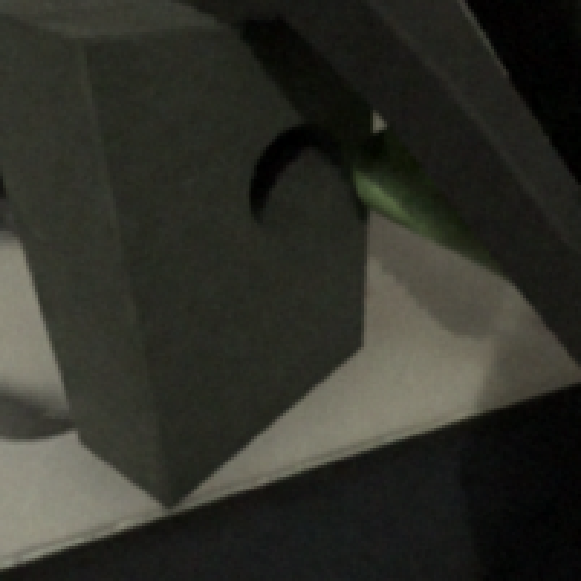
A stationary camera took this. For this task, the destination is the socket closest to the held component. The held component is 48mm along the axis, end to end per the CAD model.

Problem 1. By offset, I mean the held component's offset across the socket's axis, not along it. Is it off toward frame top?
Yes

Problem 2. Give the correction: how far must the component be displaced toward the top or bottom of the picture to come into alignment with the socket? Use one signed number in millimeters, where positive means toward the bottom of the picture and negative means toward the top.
+7 mm

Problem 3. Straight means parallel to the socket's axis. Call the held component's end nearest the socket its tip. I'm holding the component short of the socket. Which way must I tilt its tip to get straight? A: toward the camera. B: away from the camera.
A

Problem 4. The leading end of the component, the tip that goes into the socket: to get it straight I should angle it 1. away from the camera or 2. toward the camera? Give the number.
2

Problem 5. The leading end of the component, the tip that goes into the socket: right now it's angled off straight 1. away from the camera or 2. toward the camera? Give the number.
1

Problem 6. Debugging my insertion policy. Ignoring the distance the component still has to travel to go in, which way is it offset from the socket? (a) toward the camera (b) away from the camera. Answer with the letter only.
b

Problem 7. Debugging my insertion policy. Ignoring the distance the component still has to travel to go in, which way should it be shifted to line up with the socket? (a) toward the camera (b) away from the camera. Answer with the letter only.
a

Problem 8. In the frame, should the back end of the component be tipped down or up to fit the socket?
up

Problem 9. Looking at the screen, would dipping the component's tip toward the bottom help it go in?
Yes

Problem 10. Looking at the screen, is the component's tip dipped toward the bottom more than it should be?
No
